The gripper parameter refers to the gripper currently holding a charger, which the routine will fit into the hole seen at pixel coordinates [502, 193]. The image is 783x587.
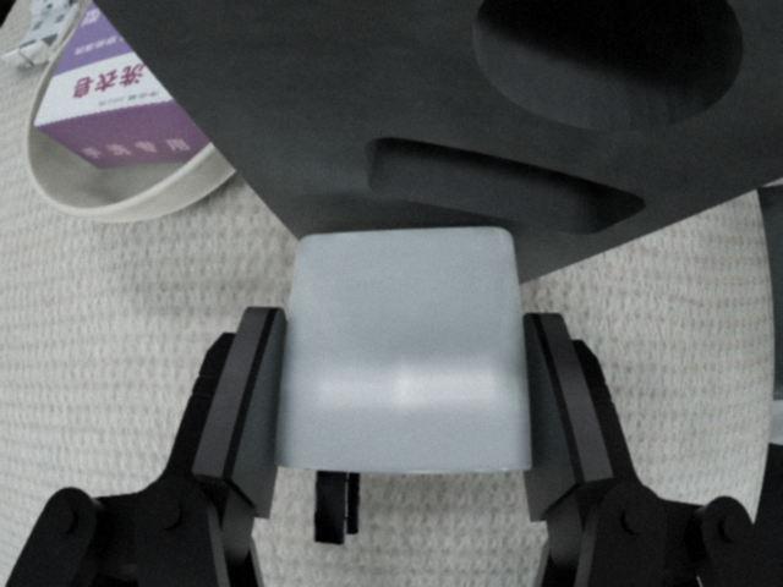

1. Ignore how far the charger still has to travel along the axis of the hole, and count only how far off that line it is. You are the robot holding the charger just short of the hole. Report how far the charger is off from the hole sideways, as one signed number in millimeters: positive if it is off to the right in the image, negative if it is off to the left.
-17.8 mm

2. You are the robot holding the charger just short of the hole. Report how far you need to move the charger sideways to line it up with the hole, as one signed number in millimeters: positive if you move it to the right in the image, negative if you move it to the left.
+17.8 mm

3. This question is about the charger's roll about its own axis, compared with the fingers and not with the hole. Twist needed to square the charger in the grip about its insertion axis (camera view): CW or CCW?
CW

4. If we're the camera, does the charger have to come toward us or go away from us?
toward us

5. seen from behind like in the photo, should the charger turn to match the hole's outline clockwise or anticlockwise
clockwise

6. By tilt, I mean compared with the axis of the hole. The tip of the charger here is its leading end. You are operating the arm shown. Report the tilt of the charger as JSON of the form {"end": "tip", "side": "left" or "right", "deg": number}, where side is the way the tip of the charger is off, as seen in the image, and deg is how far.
{"end": "tip", "side": "left", "deg": 10}

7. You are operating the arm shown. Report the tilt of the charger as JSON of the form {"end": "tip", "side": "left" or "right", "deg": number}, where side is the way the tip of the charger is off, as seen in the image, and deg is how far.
{"end": "tip", "side": "left", "deg": 10}

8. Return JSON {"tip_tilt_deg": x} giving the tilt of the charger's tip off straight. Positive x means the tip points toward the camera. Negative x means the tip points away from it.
{"tip_tilt_deg": -17}

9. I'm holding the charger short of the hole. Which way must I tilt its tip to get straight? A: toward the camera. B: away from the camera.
A

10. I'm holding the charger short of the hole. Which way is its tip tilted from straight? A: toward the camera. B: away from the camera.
B
